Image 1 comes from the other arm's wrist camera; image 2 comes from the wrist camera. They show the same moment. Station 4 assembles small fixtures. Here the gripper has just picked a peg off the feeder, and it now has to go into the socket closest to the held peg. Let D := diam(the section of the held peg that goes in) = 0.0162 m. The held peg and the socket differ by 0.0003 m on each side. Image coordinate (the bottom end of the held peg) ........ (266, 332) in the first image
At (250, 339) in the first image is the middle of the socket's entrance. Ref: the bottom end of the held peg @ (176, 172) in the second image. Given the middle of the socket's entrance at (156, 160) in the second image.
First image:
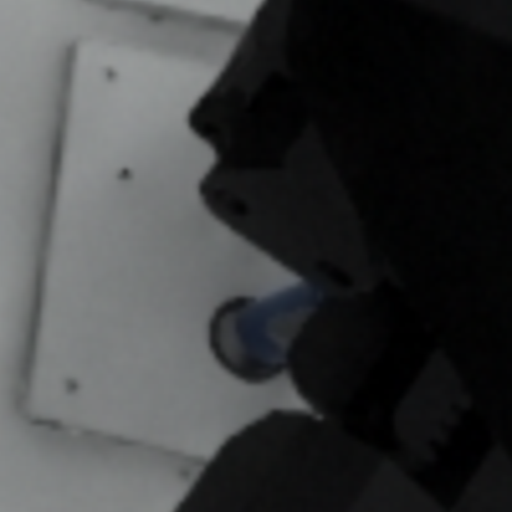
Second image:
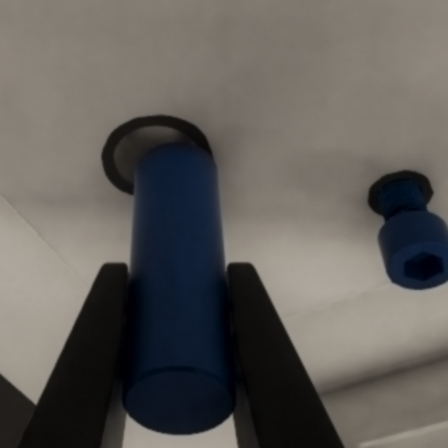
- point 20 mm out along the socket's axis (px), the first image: (281, 329)
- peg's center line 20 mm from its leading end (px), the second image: (177, 247)
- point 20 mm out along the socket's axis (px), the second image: (154, 234)
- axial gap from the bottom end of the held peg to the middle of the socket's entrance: 2 mm
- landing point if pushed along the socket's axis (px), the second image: (176, 166)
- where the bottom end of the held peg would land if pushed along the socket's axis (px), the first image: (263, 333)

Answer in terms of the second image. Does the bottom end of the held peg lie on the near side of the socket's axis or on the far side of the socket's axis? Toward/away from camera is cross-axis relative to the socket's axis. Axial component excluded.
far side

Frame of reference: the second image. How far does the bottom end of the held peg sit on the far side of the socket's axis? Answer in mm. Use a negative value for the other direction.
1

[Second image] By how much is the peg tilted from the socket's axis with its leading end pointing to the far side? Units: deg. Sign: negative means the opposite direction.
0.9

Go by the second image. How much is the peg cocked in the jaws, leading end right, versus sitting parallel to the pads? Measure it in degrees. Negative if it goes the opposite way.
0.1

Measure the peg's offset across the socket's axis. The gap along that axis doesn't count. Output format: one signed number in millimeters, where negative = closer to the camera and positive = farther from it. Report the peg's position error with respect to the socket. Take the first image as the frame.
4

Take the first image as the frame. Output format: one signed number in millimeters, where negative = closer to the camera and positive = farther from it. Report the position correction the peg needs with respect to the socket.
-4
